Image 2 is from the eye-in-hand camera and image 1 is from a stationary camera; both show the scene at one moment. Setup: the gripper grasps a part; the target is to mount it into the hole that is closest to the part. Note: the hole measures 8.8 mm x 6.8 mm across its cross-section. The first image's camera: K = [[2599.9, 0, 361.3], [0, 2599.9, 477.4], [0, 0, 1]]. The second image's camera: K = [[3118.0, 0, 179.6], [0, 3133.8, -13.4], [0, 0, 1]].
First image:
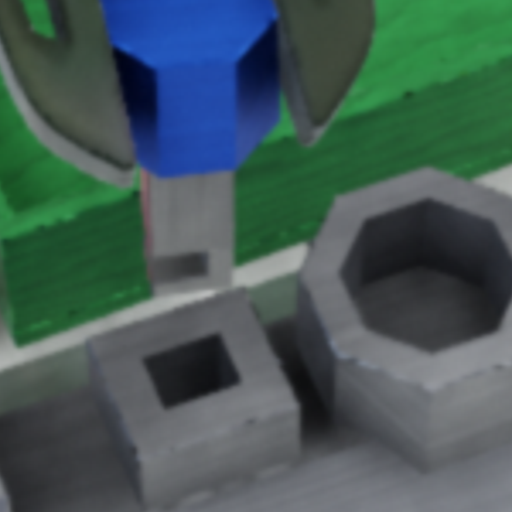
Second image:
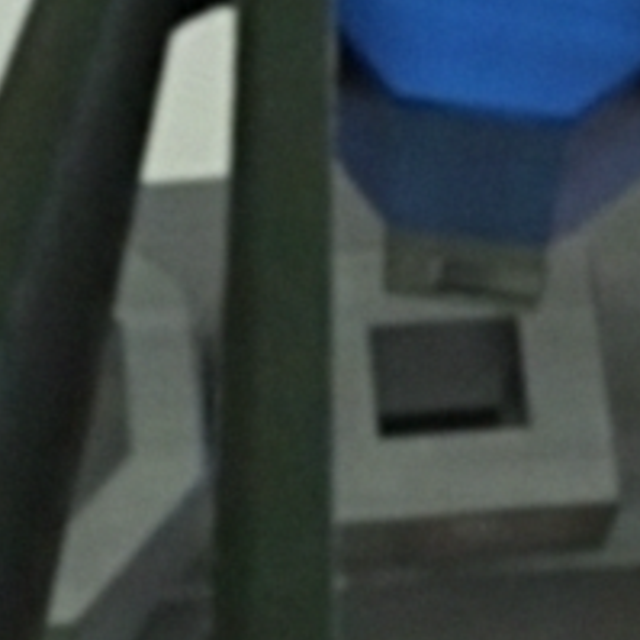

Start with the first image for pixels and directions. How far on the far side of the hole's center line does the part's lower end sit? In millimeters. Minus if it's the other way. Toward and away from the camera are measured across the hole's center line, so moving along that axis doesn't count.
-1
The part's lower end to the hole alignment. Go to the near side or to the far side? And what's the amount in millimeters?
1 mm to the far side
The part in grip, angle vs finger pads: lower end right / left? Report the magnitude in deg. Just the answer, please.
2 deg left
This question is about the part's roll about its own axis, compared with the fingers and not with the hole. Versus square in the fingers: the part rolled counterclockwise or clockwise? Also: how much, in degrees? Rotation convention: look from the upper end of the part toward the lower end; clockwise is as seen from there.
7 deg clockwise
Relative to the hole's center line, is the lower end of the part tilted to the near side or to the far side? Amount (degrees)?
1 deg to the near side
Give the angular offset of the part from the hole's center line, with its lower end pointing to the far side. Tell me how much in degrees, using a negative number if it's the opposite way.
-1
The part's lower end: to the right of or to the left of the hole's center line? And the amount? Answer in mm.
0 mm
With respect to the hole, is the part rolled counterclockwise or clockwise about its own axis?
clockwise
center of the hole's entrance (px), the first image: (192,370)
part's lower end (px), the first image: (188,268)
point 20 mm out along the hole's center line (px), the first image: (187,266)
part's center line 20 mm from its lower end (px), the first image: (185,145)
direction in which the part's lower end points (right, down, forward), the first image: [-0.05, 0.48, 0.87]
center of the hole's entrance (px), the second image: (448,376)
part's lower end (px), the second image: (468,248)
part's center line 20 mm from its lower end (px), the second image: (483,113)
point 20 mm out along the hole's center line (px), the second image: (465,267)
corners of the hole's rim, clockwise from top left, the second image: (364,324), (519,312), (533,429), (376,441)
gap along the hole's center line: 21 mm
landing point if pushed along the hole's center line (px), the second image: (449,363)
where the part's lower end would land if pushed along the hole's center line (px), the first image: (193,376)
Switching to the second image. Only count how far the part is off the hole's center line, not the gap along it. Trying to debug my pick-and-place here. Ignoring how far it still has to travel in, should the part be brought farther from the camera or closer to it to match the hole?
Closer
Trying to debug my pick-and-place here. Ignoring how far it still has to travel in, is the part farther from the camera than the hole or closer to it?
Farther
